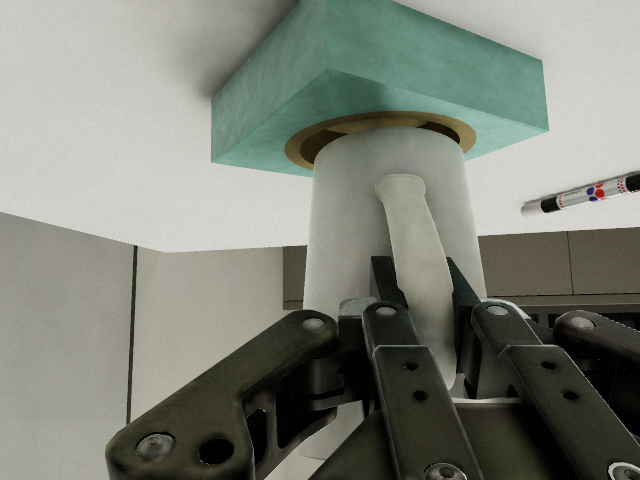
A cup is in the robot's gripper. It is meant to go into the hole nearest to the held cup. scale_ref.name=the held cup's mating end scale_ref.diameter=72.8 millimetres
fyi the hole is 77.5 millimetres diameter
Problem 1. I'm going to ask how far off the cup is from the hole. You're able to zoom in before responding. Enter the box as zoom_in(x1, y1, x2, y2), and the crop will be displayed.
zoom_in(250, 0, 560, 310)
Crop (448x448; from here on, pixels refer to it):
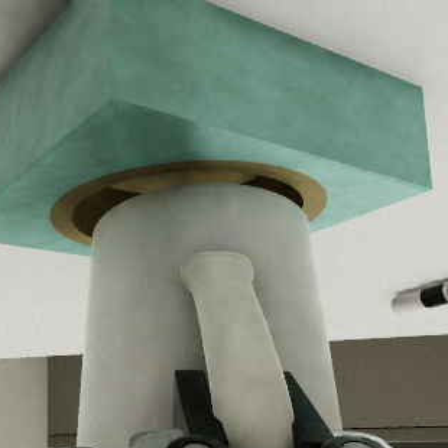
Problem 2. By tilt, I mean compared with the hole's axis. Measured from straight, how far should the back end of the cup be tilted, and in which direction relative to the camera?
8.1°, away from the camera
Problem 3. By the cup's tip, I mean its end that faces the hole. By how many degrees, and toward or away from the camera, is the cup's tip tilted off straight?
8.1 degrees, away from the camera.
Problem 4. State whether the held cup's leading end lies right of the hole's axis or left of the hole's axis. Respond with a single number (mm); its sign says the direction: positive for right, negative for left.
4.0
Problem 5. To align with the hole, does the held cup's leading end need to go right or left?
left
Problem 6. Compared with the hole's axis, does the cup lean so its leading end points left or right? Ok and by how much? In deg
right, 0.5 degrees
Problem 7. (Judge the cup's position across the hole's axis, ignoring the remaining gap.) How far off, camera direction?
5.7 mm too close to the camera.
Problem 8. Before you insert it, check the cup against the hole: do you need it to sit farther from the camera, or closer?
Farther
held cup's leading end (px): [198, 235]
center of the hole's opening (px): [185, 216]
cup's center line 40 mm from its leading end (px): [203, 351]
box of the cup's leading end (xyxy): [92, 181, 308, 276]
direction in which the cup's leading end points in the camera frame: [0.00, -0.96, 0.29]
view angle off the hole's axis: 71.1 degrees
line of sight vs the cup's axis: 64.5 degrees
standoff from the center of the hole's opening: 8.8 mm
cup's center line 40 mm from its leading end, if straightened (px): [204, 355]
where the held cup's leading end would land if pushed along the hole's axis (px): [197, 209]
